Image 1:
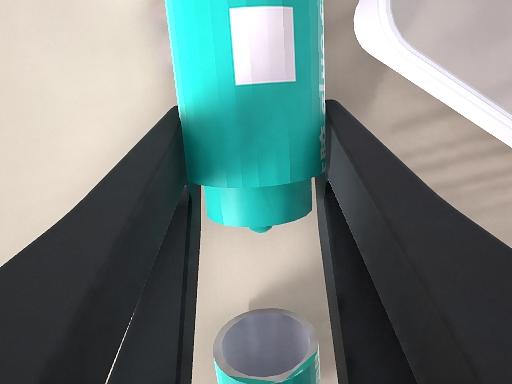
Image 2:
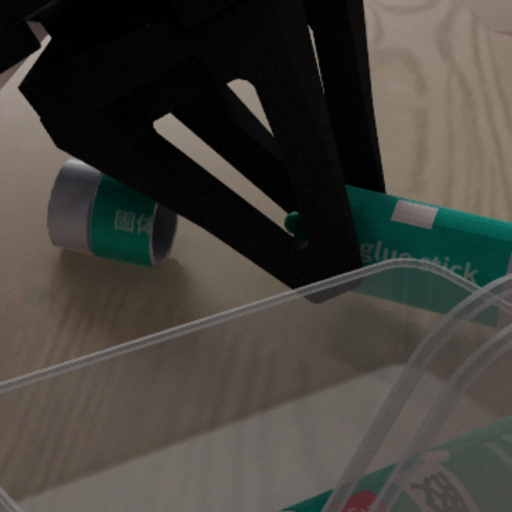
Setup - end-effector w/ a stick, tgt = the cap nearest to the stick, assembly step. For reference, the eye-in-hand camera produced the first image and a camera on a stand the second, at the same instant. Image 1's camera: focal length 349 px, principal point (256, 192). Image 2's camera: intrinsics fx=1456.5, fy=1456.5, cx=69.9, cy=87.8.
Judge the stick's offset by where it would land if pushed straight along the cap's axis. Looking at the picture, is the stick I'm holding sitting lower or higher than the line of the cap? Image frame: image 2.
higher

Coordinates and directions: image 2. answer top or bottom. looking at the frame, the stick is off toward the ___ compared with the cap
top

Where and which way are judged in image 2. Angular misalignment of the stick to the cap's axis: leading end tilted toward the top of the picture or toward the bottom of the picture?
Up

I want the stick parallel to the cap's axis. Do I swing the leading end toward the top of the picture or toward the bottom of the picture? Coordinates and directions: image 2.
Down

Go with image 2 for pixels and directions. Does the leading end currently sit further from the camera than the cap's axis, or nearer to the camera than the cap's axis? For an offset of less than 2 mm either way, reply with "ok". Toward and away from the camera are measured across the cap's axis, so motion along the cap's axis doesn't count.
Nearer

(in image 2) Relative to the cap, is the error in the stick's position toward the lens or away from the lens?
Toward the lens

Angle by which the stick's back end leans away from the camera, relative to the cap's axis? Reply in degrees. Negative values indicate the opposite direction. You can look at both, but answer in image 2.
0

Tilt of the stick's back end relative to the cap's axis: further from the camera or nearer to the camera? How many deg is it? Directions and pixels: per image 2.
0°

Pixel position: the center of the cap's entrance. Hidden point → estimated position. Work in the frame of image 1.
(265, 341)

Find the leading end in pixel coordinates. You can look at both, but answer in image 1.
(261, 232)

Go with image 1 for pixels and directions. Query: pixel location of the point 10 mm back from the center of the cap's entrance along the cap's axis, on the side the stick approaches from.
(261, 305)

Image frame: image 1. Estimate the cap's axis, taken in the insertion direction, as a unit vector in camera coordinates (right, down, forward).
[0.10, 0.95, 0.31]

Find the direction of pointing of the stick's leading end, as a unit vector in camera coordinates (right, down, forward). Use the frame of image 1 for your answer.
[0.07, 0.96, 0.27]

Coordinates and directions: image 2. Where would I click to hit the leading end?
(284, 220)

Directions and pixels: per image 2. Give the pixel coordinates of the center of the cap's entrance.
(165, 221)

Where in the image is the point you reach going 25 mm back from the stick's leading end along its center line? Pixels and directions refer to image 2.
(383, 244)

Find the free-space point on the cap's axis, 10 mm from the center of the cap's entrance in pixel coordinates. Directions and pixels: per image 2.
(202, 228)

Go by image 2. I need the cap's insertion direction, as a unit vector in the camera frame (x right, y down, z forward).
[-0.93, -0.14, 0.35]

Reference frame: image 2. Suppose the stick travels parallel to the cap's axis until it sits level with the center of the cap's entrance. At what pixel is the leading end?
(163, 199)

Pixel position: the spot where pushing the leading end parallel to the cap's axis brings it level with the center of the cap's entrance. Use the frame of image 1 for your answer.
(274, 364)
